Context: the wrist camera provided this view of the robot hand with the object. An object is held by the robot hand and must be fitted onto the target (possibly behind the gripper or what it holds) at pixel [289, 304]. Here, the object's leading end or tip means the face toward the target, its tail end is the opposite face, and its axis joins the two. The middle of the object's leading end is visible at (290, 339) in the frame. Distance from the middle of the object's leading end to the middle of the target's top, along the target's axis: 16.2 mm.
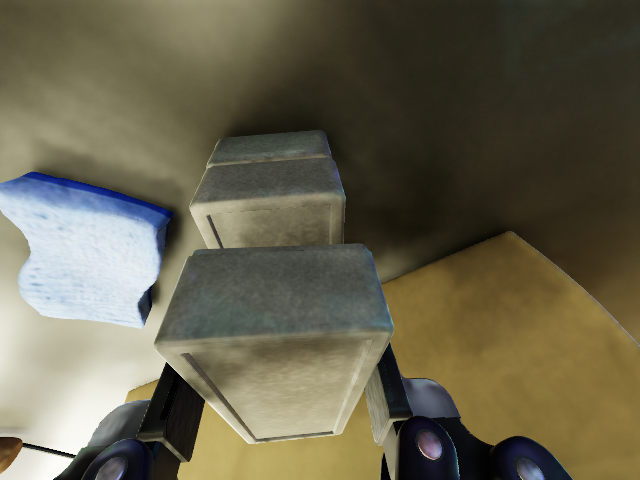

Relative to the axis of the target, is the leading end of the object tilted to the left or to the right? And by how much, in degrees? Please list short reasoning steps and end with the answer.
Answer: Leading end at (290, 339)
20 mm back along its center line: (290, 387)
If it were straight, that would be at (291, 387)
The difference has a component of 0.4 px to the left
At about 2.48 px/mm, that's 0.4 / 2.48 = 0.2 mm
Its tail end leans asin(0.2 / 20) = 1° that way, so its leading end points to the right
Answer: Right, 1°

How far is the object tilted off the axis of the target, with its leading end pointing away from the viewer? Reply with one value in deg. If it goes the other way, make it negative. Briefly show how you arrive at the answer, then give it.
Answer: If it were straight, the object would be seen about 64° from end-on
It's seen about 65° from end-on
Its tail end leans 65 - 64 = 1° away from the viewer, so its leading end points toward the viewer
Answer: -1

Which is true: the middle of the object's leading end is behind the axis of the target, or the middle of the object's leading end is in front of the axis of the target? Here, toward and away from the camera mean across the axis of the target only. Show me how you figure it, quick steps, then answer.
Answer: Leading end at (290, 339), target at (289, 304)
Gap along the axis ≈ 16.2 mm
Pushed straight on, it lands at (290, 308)
Its miss has a component of 4.2 px away from the viewer
Scale that way ≈ 1.09 px/mm
Offset = 4.2 / 1.09 = 3.9 mm
Answer: Behind

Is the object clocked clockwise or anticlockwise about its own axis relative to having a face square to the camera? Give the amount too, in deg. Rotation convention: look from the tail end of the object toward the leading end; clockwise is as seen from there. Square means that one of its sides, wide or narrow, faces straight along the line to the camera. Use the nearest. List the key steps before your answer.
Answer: Across its leading end, its midline runs from (234, 343) to (345, 336)
Square to the camera, that would run from (233, 342) to (344, 337)
So it's rolled about 2° anticlockwise
Answer: Anticlockwise, 2°

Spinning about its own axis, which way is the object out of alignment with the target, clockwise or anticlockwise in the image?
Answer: It's out clockwise.

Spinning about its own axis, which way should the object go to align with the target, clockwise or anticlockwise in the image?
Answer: It should go anticlockwise.

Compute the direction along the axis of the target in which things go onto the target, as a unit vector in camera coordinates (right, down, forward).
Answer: [-0.10, -0.68, 0.72]

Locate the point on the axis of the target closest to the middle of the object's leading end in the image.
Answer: (289, 335)
